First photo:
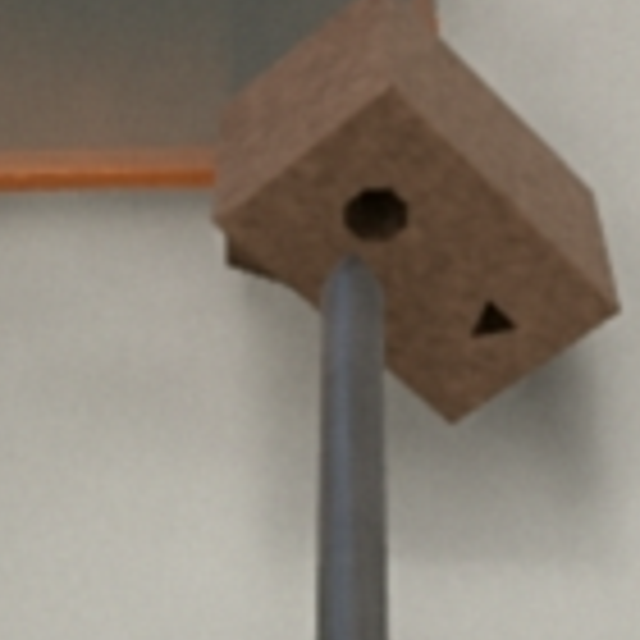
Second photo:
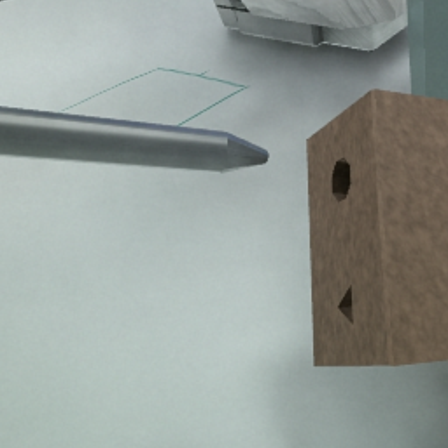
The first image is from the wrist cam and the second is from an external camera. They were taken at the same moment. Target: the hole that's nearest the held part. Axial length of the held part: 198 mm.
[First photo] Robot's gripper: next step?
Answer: Shift the held part 2.8 mm right and 1.8 mm to the far side. Then push it straight in.
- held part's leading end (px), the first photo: (351, 260)
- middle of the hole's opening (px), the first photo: (376, 215)
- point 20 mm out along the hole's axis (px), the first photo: (381, 316)
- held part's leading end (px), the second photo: (267, 156)
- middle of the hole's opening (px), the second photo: (340, 179)
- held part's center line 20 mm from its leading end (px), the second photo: (127, 143)
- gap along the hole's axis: 12.0 mm
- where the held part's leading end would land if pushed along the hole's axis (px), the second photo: (337, 162)
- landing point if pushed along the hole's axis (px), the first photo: (349, 202)
